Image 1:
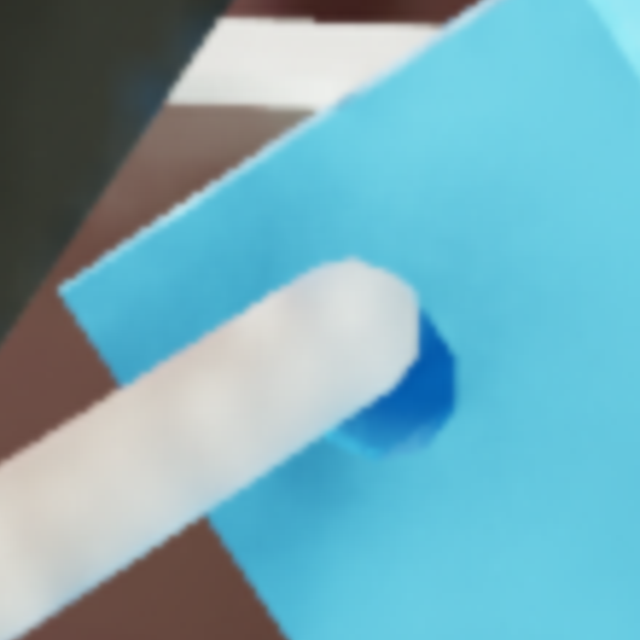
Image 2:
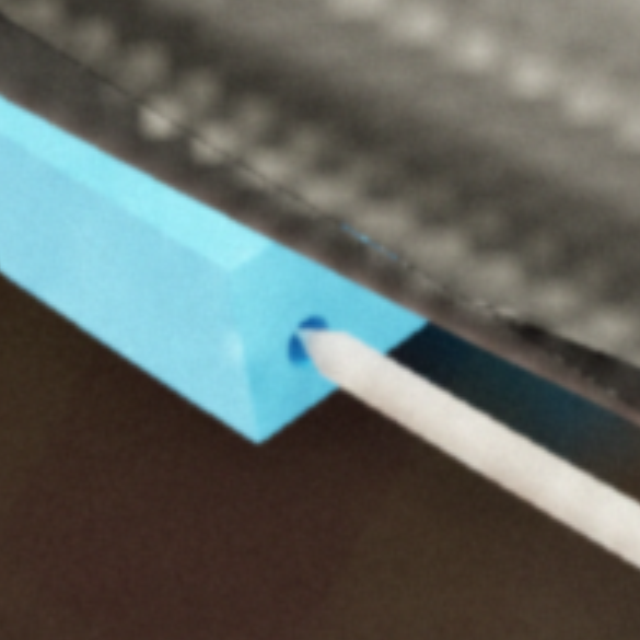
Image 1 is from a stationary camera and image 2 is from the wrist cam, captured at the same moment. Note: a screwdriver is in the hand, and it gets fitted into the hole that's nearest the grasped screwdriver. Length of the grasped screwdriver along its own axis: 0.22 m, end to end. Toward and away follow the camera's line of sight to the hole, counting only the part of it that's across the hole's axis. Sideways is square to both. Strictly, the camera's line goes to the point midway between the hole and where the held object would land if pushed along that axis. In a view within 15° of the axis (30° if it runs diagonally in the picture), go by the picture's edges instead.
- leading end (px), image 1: [414, 288]
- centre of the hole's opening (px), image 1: [376, 377]
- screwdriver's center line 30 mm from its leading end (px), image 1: [90, 497]
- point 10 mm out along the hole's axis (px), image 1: [275, 452]
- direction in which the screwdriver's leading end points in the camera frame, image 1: [0.36, -0.23, 0.90]
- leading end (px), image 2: [292, 328]
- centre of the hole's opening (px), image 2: [308, 341]
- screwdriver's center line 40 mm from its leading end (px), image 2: [589, 507]
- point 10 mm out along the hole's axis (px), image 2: [377, 382]
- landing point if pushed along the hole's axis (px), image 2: [291, 327]
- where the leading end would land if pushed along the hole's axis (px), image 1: [416, 287]
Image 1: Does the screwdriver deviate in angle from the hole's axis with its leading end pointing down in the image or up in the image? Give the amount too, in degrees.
down, 1.2°
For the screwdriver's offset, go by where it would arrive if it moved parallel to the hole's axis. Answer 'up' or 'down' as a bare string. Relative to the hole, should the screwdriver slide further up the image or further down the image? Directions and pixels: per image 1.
down
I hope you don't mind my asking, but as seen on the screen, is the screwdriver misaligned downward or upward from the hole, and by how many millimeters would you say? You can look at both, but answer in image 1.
Upward, 3.3 mm
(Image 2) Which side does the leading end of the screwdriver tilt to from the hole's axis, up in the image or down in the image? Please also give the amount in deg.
up, 0.9°
